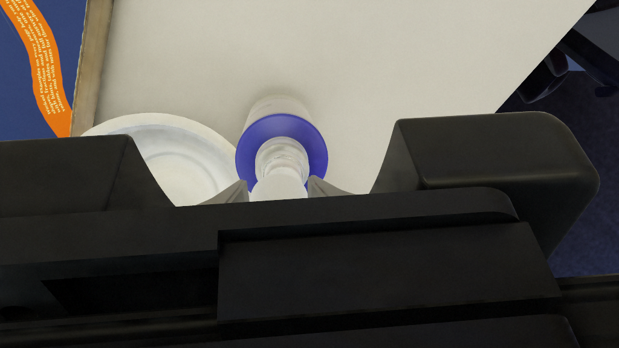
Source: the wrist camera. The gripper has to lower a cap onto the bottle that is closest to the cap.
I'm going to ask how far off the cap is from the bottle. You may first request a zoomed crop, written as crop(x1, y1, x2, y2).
crop(210, 120, 340, 250)
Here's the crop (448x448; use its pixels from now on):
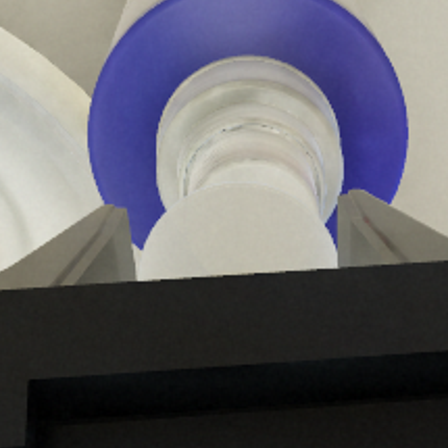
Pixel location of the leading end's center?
(239, 277)
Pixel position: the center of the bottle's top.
(254, 226)
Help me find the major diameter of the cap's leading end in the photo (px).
201 px
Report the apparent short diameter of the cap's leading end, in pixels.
190 px
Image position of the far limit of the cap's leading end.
(246, 372)
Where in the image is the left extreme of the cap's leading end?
(139, 285)
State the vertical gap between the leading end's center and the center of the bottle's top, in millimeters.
27.7 mm
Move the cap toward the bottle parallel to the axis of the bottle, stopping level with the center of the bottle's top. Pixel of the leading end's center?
(236, 212)
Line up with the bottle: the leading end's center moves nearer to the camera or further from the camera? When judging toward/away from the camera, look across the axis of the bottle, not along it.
Further
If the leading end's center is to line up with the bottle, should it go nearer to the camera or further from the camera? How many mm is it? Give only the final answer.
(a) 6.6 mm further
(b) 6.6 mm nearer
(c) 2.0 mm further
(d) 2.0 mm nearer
c
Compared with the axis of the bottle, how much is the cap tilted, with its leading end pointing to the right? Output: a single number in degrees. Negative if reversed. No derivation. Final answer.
1
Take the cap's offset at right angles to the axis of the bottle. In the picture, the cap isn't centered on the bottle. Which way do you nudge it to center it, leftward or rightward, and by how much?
Rightward, 2.1 mm
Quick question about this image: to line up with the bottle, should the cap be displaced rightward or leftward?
It should be displaced rightward.
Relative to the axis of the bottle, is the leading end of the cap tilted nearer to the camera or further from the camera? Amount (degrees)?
0 deg
